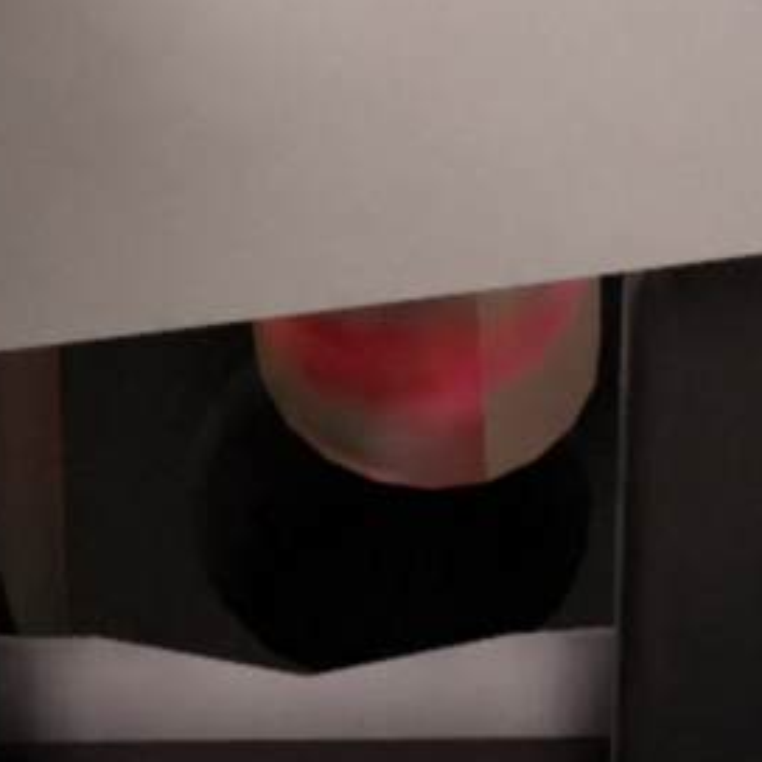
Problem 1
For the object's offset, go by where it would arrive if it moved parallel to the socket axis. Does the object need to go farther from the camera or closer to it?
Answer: Closer to the camera, by 7.2 mm.
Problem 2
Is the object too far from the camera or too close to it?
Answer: Too far from the camera, by 7.2 mm.
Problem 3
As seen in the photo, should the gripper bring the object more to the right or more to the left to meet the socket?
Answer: It should bring it more to the left.
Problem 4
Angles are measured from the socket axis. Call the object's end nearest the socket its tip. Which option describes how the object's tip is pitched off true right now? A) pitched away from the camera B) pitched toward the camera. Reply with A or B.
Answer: B
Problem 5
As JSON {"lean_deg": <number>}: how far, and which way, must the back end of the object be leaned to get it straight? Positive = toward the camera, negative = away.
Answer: {"lean_deg": 7}
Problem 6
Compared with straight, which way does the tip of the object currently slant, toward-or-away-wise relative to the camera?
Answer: Toward the camera
